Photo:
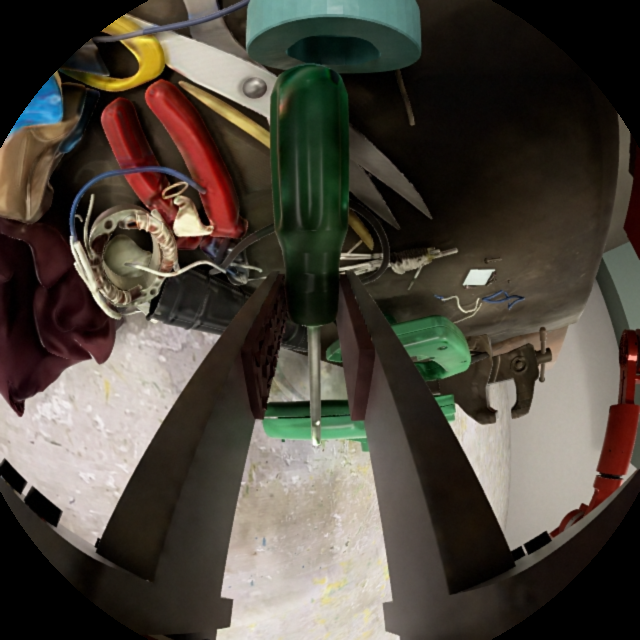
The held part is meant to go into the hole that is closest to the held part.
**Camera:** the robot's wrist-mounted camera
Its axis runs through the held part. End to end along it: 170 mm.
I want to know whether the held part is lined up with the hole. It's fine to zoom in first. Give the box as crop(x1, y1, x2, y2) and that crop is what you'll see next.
crop(180, 0, 520, 340)
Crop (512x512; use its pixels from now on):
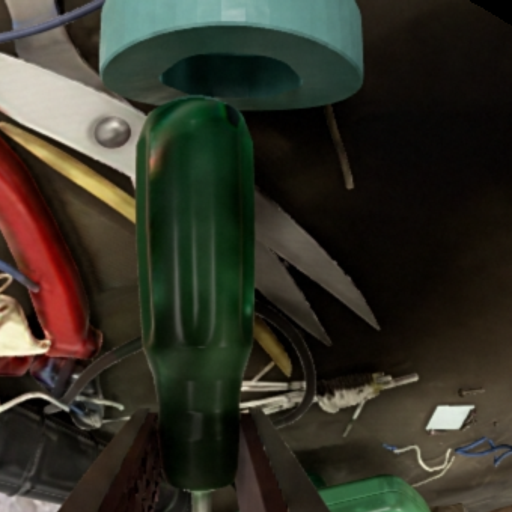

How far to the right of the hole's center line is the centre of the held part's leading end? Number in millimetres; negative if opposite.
-8.4

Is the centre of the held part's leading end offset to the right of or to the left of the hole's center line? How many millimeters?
8.4 mm left

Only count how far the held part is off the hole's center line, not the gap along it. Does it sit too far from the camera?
Yes.

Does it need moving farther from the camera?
No.

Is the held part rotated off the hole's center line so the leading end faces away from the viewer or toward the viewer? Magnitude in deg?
17 degrees away

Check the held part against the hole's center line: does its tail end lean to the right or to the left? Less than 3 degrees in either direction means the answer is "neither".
neither
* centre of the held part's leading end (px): (194, 107)
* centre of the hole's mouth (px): (231, 78)
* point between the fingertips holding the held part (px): (199, 446)
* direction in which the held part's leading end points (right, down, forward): [-0.01, -0.93, -0.38]
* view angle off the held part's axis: 55 degrees
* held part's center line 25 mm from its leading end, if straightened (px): (194, 195)
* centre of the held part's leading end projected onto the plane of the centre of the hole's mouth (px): (194, 90)
